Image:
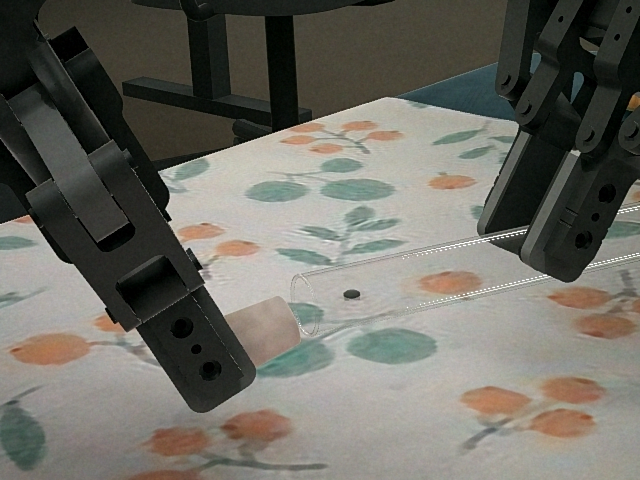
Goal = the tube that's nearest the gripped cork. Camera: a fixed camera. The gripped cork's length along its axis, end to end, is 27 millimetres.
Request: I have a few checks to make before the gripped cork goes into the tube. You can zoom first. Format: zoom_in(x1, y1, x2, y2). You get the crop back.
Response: zoom_in(230, 240, 370, 380)
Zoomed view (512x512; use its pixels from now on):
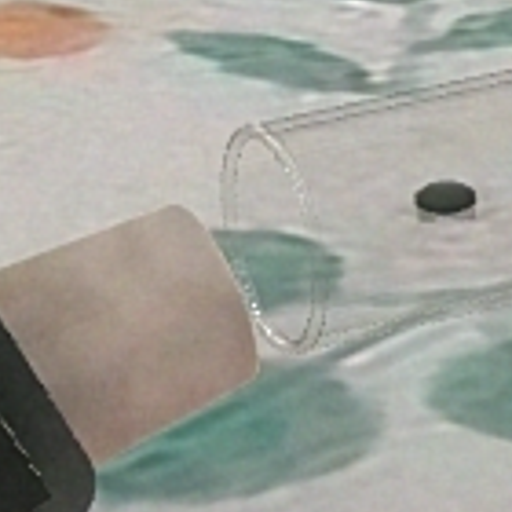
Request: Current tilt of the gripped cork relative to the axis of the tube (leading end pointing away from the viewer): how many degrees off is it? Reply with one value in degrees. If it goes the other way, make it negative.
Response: -6.0
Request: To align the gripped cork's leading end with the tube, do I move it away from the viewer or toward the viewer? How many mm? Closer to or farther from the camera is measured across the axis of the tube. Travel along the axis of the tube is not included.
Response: 5.5 mm away
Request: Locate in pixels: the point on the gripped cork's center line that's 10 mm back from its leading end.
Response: (107, 340)
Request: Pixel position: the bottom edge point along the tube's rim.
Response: (289, 342)
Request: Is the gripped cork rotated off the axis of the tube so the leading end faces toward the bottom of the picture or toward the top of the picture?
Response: Up
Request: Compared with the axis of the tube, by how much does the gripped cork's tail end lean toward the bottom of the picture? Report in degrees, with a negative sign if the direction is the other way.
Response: 11.9
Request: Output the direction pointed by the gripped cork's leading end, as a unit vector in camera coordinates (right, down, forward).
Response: [0.88, -0.39, 0.28]
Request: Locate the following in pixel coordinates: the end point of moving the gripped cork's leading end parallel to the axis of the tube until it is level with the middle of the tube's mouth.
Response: (297, 271)
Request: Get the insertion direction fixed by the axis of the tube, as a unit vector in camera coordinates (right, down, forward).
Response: [0.91, -0.19, 0.38]
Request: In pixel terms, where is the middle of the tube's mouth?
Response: (266, 241)
